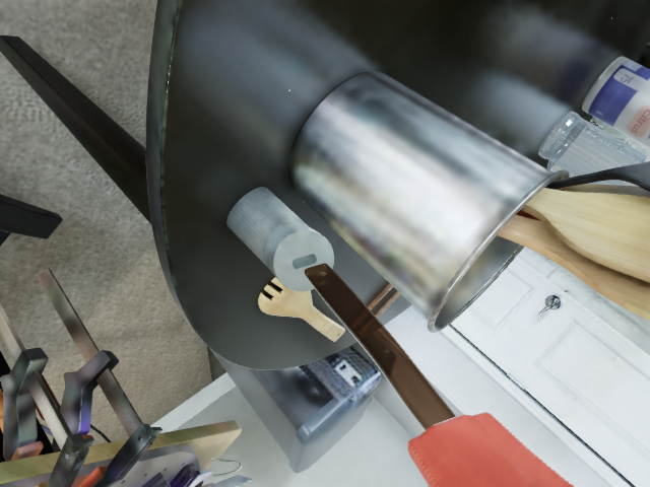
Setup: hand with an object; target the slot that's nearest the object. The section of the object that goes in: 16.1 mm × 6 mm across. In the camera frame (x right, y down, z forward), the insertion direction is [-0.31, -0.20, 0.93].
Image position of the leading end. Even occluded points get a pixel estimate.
(315, 268)

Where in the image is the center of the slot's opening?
(304, 261)

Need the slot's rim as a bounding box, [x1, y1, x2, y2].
[292, 254, 316, 268]

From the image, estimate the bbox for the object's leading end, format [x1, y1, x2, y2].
[303, 262, 326, 275]

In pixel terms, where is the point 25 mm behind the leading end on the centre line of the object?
(326, 281)

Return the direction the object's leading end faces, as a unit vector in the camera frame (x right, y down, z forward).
[-0.27, -0.25, 0.93]

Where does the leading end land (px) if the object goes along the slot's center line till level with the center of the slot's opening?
(310, 264)

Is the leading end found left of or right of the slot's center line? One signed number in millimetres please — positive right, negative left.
4

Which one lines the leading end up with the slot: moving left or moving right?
left

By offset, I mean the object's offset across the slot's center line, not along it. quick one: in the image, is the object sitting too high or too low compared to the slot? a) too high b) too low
b

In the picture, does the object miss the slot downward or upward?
It misses downward in the picture.

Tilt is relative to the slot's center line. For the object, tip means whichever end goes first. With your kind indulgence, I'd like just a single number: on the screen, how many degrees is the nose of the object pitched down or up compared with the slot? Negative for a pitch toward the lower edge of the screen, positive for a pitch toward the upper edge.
+2.3°
